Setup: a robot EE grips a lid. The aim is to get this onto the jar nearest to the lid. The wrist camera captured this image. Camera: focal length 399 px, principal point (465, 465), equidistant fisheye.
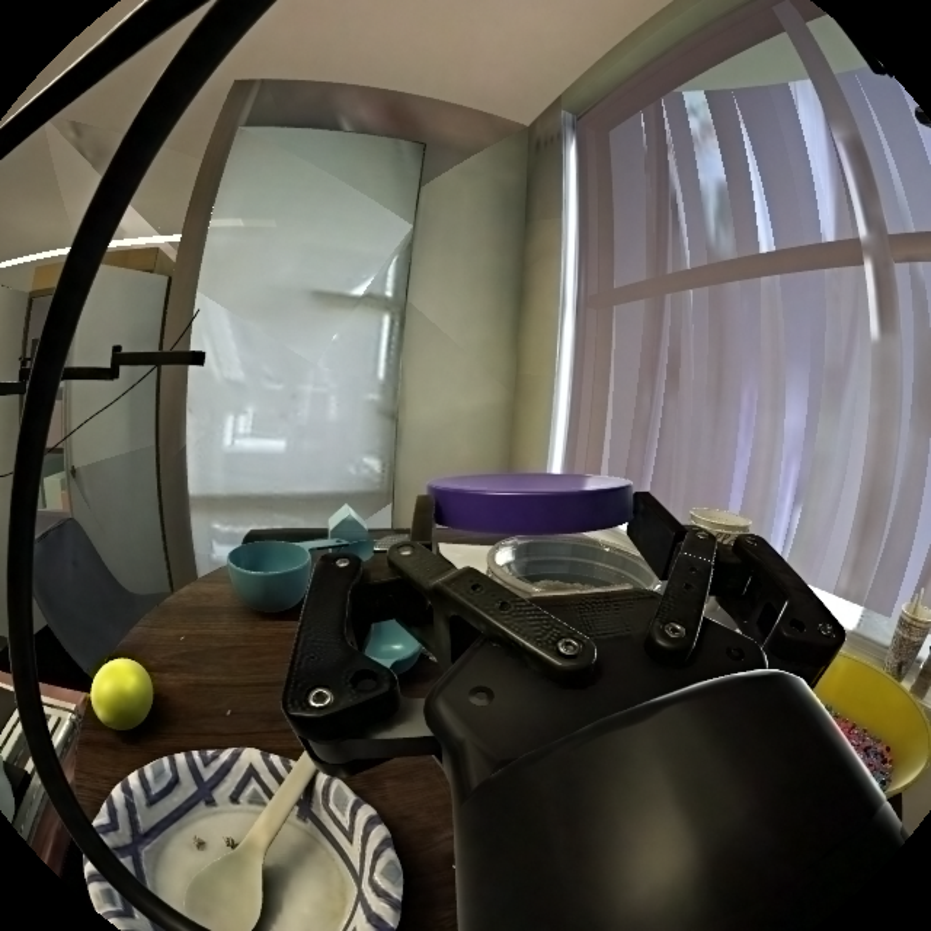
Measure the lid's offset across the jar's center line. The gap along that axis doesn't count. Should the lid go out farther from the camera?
Yes
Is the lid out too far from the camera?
No
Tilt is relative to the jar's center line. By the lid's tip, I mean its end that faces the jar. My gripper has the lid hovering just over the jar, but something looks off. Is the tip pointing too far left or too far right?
Too far right.
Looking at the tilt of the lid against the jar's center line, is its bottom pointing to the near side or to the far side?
Near side
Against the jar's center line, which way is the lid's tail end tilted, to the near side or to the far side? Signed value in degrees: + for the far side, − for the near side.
4
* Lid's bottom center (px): (529, 512)
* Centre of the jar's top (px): (576, 559)
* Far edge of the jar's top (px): (575, 534)
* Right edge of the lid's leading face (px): (632, 512)
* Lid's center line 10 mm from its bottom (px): (529, 490)
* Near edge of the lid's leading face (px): (515, 535)
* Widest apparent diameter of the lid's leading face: 209 px
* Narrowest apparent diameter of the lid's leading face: 37 px
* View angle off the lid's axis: 80°
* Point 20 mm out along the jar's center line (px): (582, 520)
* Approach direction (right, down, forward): [-0.09, 0.99, 0.14]
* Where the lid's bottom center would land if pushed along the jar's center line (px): (523, 559)
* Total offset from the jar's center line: 27.0 mm
